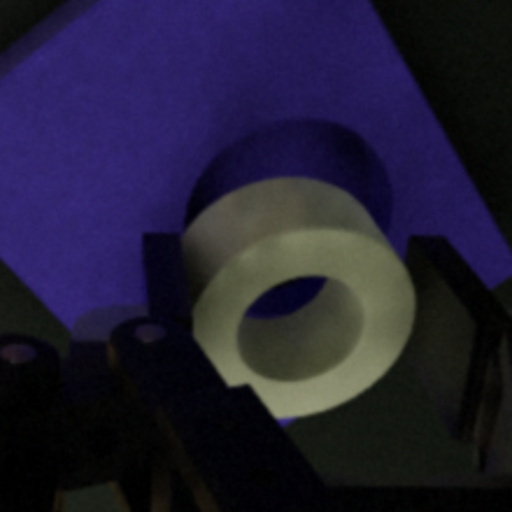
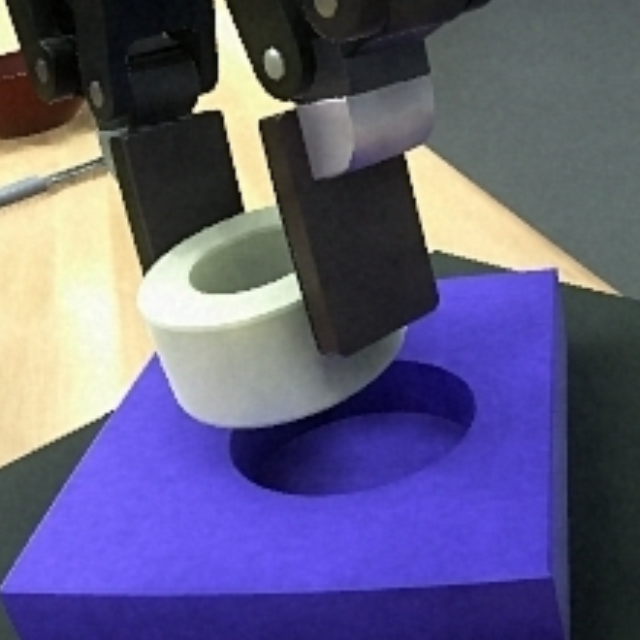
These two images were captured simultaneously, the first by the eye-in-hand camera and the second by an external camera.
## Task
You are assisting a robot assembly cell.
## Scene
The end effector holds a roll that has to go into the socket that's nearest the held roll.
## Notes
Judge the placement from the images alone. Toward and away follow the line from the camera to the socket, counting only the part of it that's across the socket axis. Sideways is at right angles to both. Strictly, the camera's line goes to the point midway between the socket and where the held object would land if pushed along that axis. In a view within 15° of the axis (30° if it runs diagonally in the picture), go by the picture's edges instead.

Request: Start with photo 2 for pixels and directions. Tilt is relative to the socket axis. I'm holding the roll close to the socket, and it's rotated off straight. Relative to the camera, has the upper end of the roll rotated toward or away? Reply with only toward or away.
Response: toward

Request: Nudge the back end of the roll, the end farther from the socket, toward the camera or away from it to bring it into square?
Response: Away from it

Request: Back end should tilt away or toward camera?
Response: away

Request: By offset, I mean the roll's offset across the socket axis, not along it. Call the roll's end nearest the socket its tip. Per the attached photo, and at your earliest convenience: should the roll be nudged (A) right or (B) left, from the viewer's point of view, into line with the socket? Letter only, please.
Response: A

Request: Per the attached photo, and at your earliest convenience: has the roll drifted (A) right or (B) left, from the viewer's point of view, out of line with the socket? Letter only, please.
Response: B

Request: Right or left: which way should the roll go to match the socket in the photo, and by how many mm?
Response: Right, 8 mm

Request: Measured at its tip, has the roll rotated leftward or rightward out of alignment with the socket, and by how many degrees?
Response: Rightward, 6°

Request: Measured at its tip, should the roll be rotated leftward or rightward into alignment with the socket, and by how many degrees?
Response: Leftward, 6°

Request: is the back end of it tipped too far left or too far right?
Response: left
